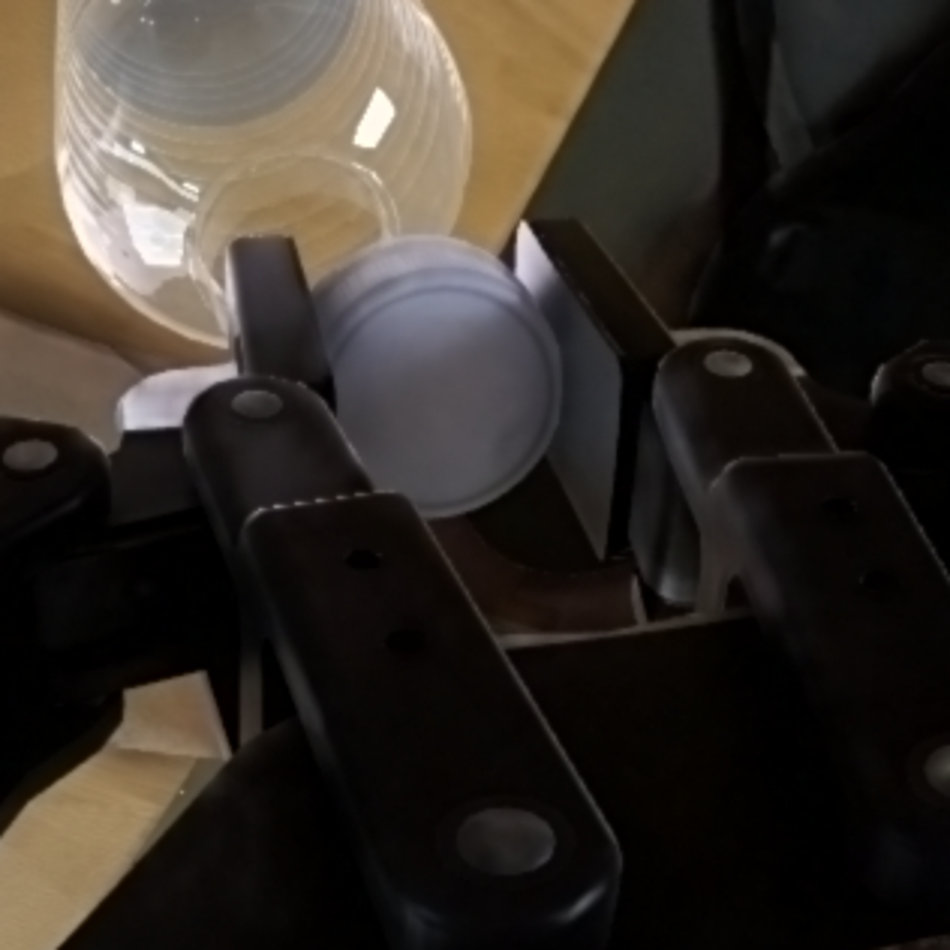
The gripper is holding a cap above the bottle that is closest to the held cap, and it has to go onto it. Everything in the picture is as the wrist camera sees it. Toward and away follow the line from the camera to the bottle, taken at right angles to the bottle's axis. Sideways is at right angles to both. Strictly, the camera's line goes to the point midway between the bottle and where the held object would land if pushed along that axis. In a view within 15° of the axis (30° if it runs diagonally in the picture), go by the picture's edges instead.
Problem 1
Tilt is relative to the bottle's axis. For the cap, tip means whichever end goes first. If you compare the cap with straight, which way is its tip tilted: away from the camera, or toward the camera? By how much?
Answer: Away from the camera, 10 degrees

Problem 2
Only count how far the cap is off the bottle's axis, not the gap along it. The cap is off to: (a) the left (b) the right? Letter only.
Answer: b

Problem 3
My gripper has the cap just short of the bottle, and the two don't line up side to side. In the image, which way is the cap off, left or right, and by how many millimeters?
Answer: Right, 8.4 mm

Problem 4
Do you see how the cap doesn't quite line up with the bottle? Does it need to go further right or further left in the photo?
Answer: It needs to go further left.
